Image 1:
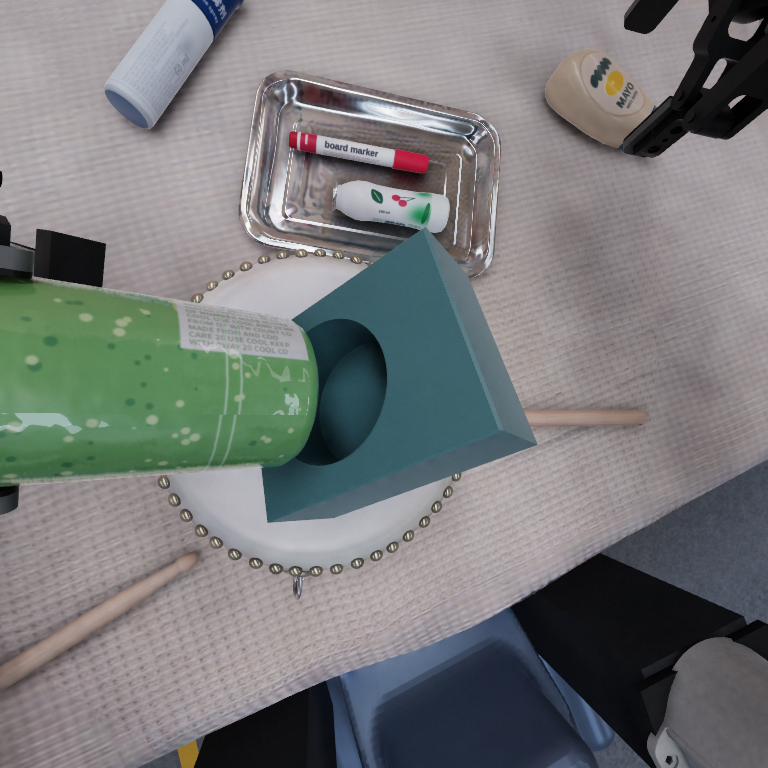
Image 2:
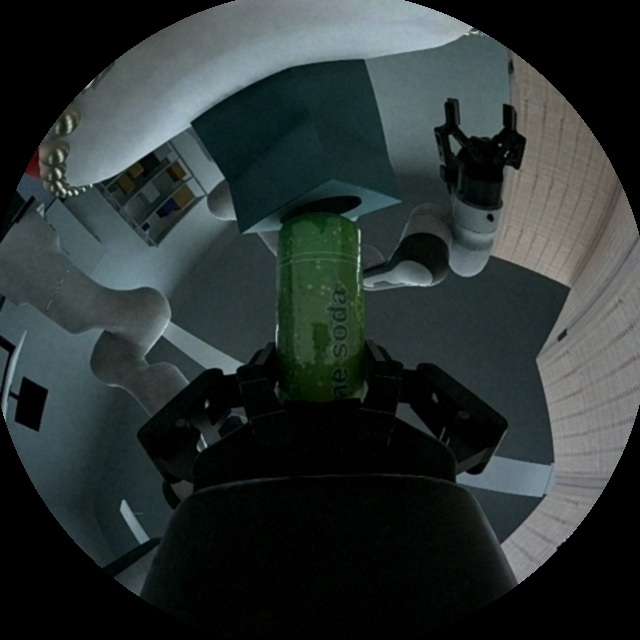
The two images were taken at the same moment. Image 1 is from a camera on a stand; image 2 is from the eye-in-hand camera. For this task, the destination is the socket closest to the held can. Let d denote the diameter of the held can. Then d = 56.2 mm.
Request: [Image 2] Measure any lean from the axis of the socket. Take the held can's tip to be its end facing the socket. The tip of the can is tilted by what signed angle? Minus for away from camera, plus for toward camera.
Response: -17°

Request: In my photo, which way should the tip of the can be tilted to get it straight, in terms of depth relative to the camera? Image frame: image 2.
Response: Toward the camera

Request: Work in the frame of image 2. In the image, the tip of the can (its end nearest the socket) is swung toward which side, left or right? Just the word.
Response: right

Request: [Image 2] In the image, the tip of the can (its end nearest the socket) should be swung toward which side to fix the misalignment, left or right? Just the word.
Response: left

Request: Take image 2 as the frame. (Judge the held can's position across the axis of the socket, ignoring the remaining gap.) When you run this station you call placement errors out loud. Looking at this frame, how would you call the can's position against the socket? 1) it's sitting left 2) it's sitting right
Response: 1

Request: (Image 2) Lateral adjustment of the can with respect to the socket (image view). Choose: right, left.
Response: Right

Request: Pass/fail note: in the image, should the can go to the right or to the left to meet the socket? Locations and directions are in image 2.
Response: To the right

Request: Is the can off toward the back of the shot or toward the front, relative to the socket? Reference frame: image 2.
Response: Toward the front

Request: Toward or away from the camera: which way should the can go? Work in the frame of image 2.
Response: Away from the camera

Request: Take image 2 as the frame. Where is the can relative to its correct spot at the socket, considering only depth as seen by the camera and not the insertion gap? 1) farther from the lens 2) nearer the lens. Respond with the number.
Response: 2
